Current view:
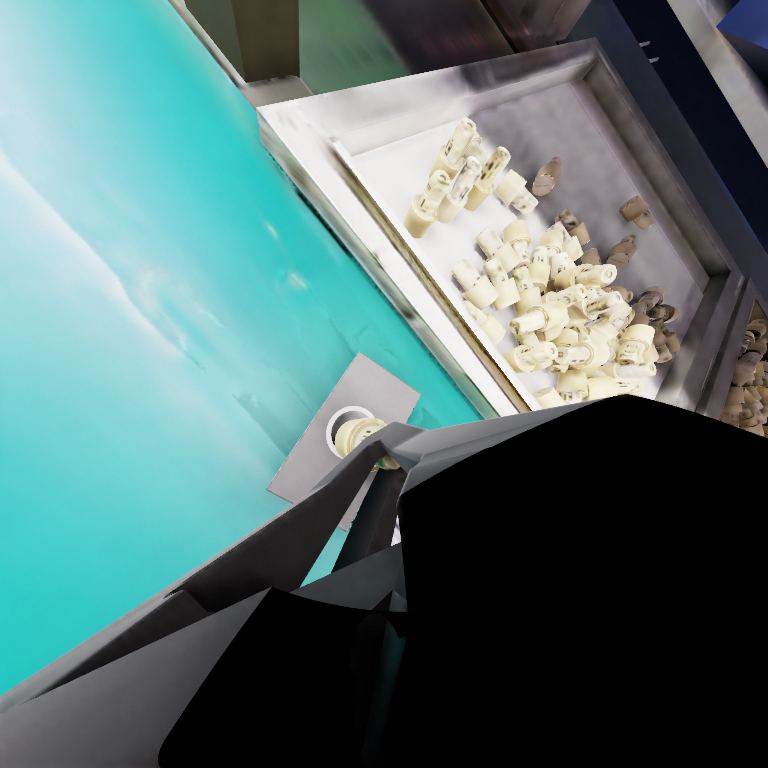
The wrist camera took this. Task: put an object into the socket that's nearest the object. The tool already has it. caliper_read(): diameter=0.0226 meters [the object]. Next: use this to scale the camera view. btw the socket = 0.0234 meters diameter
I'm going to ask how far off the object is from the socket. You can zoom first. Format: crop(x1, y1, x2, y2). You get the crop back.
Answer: crop(290, 390, 390, 490)
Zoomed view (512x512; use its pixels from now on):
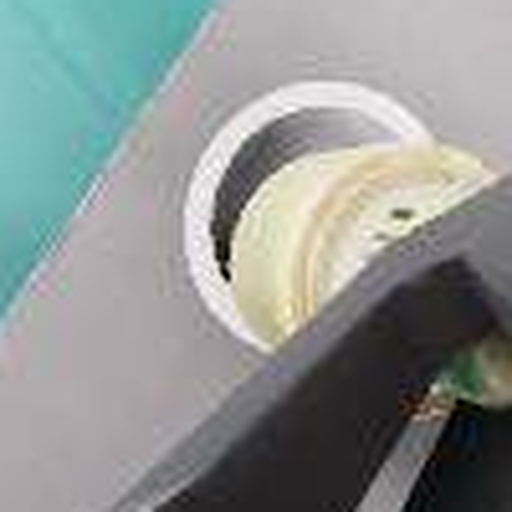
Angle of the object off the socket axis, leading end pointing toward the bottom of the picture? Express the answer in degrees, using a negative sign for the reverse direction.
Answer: -1
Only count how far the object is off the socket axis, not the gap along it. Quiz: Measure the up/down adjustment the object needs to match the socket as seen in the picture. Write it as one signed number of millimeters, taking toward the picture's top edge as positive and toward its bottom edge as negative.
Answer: +3.1 mm
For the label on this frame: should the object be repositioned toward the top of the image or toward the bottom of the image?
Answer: Top
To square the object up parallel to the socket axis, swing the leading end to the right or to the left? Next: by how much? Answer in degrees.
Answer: 11° right
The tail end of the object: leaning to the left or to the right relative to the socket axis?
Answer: right
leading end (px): (328, 256)
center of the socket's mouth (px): (323, 217)
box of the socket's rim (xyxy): [210, 105, 430, 333]
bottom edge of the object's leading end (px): (325, 364)
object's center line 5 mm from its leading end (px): (348, 261)
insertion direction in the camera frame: [-0.30, 0.14, 0.94]
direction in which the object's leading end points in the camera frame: [-0.48, 0.12, 0.87]
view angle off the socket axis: 10°
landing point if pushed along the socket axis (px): (313, 248)
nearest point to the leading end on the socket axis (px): (338, 223)
